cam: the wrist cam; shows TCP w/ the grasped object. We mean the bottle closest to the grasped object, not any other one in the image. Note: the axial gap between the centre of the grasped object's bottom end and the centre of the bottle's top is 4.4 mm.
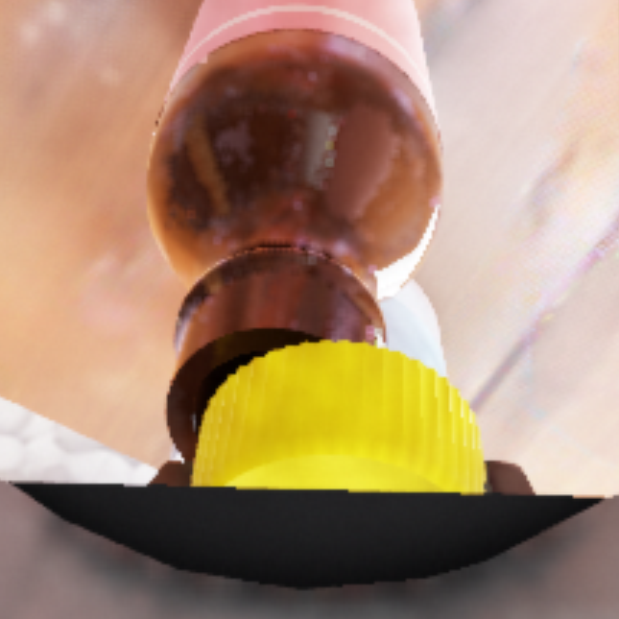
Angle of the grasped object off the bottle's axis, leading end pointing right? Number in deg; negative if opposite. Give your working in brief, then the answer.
Leading end at (340,446)
10 mm back along its center line: (337,522)
If it were straight, that would be at (339,515)
The difference has a component of 1.8 px left
At about 9.76 px/mm, that's 1.8 / 9.76 = 0.2 mm
Its rear end leans asin(0.2 / 10) = 1° that way, so its leading end points right
Answer: 1
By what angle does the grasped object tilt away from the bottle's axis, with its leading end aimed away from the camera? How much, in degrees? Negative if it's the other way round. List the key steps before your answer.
Leading end at (340,446)
10 mm back along its center line: (337,522)
If it were straight, that would be at (339,515)
The difference has a component of 7.5 px away from the camera
At about 7.39 px/mm, that's 7.5 / 7.39 = 1.0 mm
Its rear end leans asin(1.0 / 10) = 6° that way, so its leading end points toward the camera
Answer: -6
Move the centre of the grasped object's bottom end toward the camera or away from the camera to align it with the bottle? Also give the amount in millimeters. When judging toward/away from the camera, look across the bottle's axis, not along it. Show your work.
Leading end at (340,446), bottle at (274,418)
Gap along the axis ≈ 4.4 mm
Pushed straight on, it lands at (340,419)
Its miss has a component of 2.7 px toward the camera
Scale that way ≈ 6.9 px/mm
Offset = 2.7 / 6.9 = 0.4 mm
Answer: Away, 0.4 mm
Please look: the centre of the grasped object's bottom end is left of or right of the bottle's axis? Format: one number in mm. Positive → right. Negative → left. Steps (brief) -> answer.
Leading end at (340,446), bottle at (274,418)
Gap along the axis ≈ 4.4 mm
Pushed straight on, it lands at (340,419)
Its miss has a component of 66.2 px right
Scale that way ≈ 8.67 px/mm
Offset = 66.2 / 8.67 = 7.6 mm
Answer: 7.6
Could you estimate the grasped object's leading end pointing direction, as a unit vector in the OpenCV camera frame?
[0.06, -0.47, 0.88]
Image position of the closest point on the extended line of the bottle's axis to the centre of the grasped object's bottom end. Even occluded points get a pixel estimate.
(271,444)
